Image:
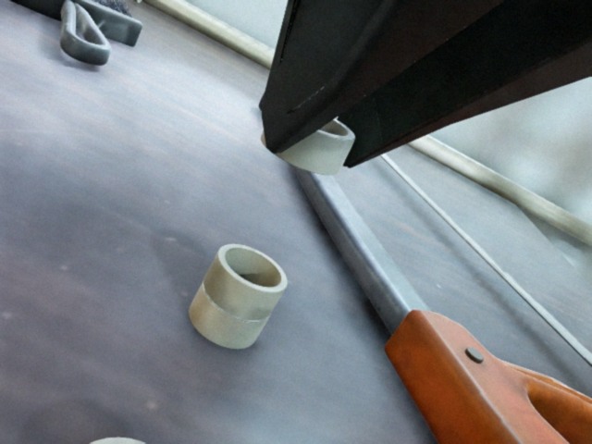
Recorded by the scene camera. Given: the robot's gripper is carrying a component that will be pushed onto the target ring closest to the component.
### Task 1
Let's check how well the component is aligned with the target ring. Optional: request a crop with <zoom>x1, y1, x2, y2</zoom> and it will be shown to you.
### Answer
<zoom>150, 120, 380, 350</zoom>
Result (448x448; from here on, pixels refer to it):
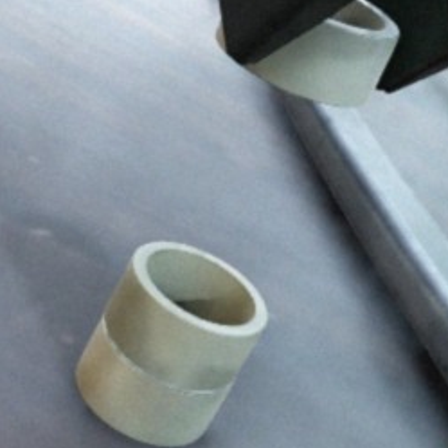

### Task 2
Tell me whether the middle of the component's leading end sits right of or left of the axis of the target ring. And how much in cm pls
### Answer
Left, 0.35 cm

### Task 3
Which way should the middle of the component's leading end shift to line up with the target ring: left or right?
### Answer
Right

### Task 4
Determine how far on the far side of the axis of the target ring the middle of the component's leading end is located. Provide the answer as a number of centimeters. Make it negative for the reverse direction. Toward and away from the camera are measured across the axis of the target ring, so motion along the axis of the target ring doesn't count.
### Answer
-0.26

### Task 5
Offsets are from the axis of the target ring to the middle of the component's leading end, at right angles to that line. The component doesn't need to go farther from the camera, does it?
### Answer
Yes, it does.

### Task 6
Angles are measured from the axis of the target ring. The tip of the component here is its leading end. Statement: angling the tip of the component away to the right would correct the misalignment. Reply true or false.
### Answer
false

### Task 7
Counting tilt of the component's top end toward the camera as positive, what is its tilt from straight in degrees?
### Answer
2°

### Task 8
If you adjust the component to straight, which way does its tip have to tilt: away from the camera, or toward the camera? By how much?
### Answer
Toward the camera, 2 degrees

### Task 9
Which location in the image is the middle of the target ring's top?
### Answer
(201, 286)

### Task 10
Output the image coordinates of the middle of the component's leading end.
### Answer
(292, 66)

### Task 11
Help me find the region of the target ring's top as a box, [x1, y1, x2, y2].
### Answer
[133, 240, 267, 335]

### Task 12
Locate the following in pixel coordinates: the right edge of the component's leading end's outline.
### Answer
(368, 101)

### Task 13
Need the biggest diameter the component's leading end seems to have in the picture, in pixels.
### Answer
167 px

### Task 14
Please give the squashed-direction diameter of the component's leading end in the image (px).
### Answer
48 px

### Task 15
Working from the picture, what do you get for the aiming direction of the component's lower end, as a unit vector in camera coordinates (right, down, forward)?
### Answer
[-0.38, 0.83, 0.40]

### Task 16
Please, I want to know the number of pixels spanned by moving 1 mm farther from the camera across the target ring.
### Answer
3.3

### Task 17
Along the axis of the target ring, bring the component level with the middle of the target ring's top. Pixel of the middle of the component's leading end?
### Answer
(175, 281)
